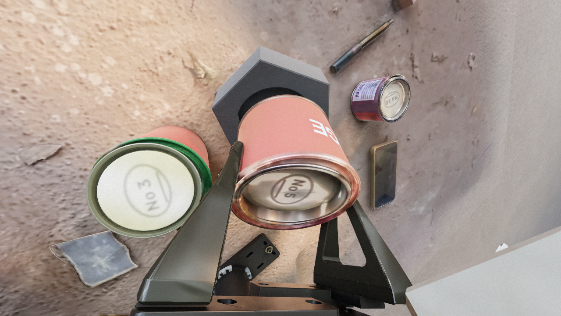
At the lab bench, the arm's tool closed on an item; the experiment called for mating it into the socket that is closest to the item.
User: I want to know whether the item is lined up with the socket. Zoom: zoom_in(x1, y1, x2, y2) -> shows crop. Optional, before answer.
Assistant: zoom_in(130, 10, 400, 280)
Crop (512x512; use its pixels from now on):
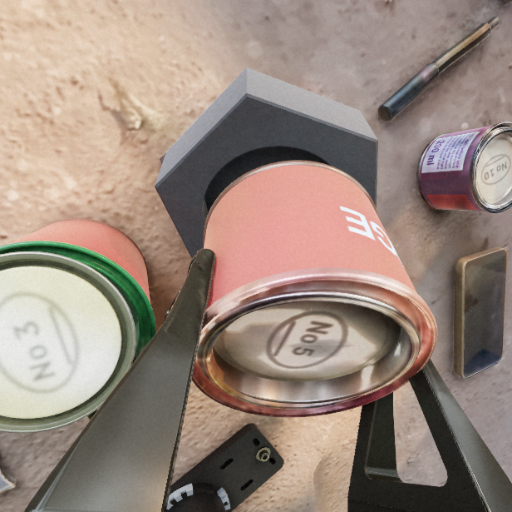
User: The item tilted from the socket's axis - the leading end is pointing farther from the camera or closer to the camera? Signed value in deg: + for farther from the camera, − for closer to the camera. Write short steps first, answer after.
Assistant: If it were straight, the item would be seen about 41° from end-on
It's seen about 38° from end-on
Its tail end leans 41 - 38 = 3° closer to the camera, so its leading end points farther from the camera
Answer: 3
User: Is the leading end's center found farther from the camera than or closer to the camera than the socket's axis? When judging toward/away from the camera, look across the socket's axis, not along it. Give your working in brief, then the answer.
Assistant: Leading end at (291, 244), socket at (276, 217)
Gap along the axis ≈ 44.4 mm
Pushed straight in, it lands at (284, 191)
Its miss has a component of 24.6 px closer to the camera
Scale that way ≈ 1.49 px/mm
Offset = 24.6 / 1.49 = 16.5 mm
Answer: Closer
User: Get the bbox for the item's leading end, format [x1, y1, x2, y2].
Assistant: [203, 159, 378, 302]
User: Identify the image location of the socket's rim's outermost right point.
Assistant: (349, 208)
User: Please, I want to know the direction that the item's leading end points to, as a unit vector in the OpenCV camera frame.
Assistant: [-0.06, -0.69, 0.72]
